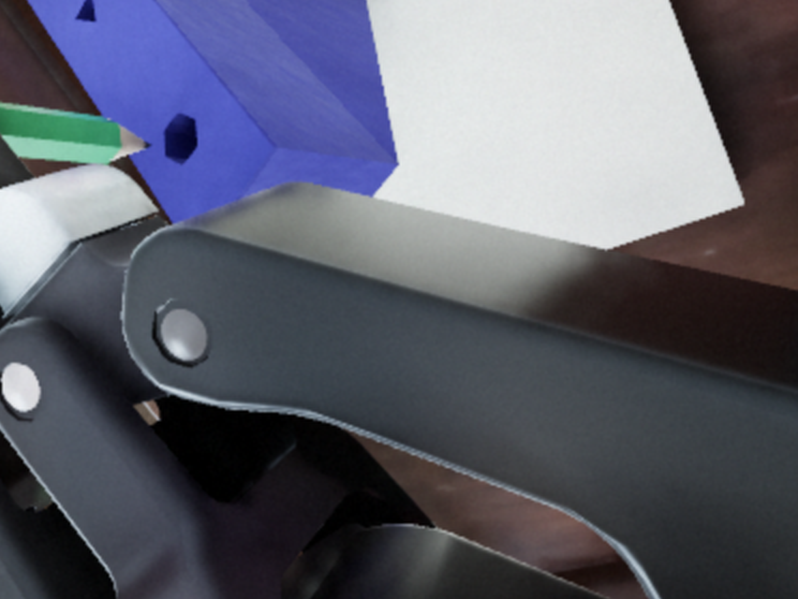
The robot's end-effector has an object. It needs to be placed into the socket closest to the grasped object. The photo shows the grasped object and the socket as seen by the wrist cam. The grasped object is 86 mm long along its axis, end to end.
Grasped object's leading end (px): (150, 145)
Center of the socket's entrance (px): (180, 138)
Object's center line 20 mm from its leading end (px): (66, 136)
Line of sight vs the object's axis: 40°
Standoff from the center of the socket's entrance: 1 mm
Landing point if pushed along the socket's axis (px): (156, 146)

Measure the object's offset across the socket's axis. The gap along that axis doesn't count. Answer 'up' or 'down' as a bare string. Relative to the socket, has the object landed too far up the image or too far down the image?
down

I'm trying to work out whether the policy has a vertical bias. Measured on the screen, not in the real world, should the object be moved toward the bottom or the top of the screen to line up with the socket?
Top

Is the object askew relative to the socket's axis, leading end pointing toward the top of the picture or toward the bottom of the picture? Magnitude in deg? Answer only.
0°

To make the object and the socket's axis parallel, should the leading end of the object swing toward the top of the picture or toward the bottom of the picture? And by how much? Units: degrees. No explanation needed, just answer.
0°

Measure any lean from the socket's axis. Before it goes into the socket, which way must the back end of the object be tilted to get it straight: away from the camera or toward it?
The back end must be tilted 10° away from the camera.

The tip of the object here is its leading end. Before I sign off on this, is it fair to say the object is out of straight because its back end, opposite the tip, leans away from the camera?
No

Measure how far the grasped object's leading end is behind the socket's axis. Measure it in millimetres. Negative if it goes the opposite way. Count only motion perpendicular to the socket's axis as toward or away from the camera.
6

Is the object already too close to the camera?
No
